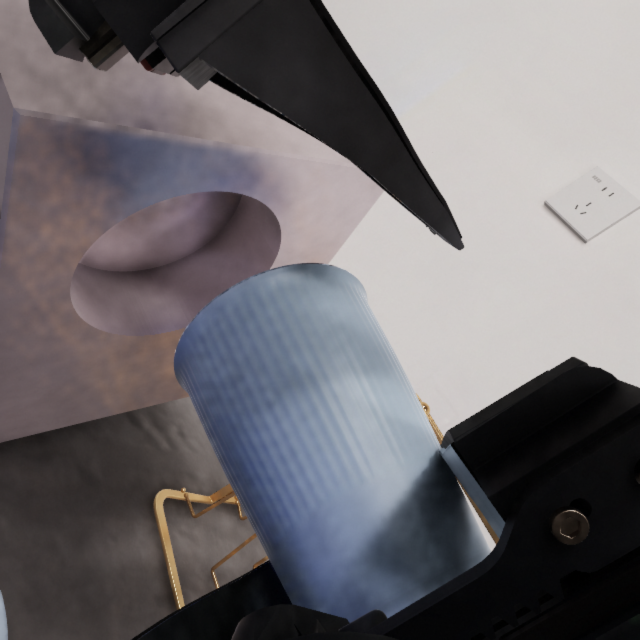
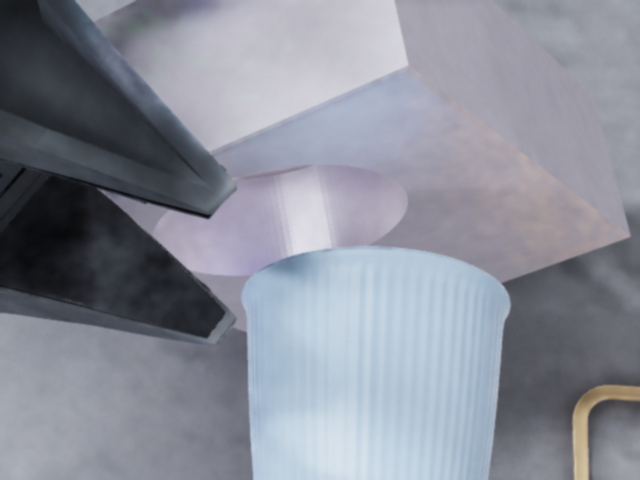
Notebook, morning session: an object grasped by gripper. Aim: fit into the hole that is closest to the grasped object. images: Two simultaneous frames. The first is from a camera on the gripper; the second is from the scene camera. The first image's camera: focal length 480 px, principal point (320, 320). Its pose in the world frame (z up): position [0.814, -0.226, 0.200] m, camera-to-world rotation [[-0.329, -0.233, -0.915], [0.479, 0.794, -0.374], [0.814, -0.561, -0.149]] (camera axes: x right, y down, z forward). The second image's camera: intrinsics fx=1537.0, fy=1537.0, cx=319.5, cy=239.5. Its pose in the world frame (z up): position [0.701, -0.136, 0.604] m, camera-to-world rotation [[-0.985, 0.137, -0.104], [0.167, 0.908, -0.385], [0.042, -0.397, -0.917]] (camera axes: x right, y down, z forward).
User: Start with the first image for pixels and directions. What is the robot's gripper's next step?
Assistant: Tilt the object's back end 2.5° to the right and 12.1° further from the camera, pivoting on its leading end. Move the object 19.8 mm to the left and 19.0 mm nearer to the camera. Then slide it straight in.
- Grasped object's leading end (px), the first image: (276, 340)
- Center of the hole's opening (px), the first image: (186, 272)
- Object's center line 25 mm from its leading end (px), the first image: (299, 387)
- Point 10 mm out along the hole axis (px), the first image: (195, 292)
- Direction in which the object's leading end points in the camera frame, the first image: [-0.42, -0.71, 0.56]
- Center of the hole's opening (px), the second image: (280, 224)
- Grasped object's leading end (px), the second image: (375, 301)
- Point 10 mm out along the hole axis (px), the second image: (285, 251)
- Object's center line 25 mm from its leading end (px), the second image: (373, 375)
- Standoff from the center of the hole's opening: 36.4 mm
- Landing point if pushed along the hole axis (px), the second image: (355, 198)
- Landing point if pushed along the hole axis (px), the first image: (239, 274)
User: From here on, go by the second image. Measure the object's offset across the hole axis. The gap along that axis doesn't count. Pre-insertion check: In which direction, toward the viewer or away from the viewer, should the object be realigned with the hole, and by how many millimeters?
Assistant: Away from the viewer, 9.8 mm
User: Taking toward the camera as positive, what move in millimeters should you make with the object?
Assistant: -9.8 mm
